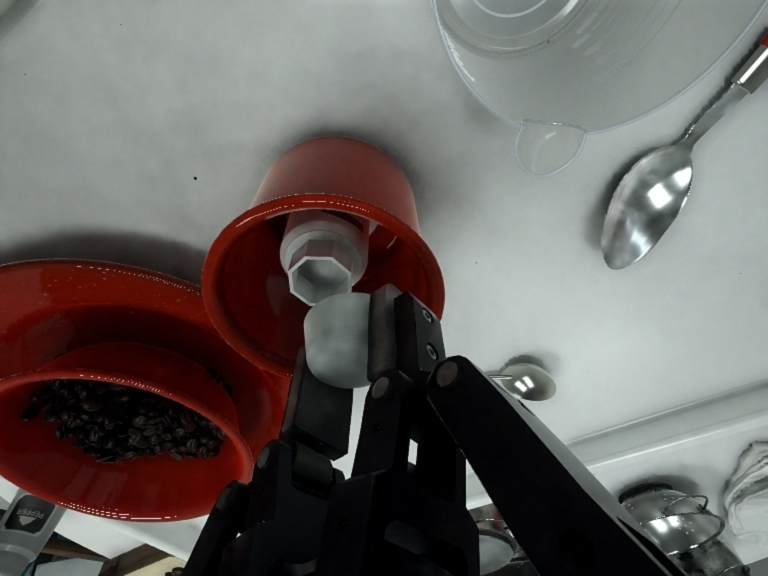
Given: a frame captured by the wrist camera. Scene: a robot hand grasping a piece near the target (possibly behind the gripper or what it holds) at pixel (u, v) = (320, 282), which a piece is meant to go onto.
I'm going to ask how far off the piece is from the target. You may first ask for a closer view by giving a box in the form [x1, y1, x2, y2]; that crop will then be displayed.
[240, 140, 490, 390]
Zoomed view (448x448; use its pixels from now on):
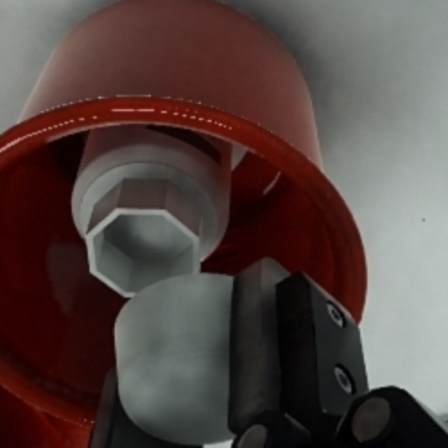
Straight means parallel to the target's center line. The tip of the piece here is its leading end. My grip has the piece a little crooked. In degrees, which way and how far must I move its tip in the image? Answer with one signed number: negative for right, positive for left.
-5°
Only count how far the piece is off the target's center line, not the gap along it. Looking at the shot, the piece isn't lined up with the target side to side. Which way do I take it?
Left
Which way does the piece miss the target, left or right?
right
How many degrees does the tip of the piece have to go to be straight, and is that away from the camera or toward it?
6°, away from the camera
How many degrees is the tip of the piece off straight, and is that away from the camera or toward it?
6°, toward the camera
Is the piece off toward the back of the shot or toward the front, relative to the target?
Toward the front
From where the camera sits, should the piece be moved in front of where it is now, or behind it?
behind
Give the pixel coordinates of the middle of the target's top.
(144, 254)
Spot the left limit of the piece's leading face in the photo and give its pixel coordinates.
(114, 330)
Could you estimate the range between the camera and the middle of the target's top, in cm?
17.5 cm
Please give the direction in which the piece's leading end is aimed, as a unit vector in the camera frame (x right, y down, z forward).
[-0.09, -0.70, 0.70]
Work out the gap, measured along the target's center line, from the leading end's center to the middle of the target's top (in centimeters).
2.9
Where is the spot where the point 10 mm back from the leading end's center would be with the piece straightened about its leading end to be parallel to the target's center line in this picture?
(198, 370)
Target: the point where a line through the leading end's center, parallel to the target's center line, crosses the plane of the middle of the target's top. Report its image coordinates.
(206, 241)
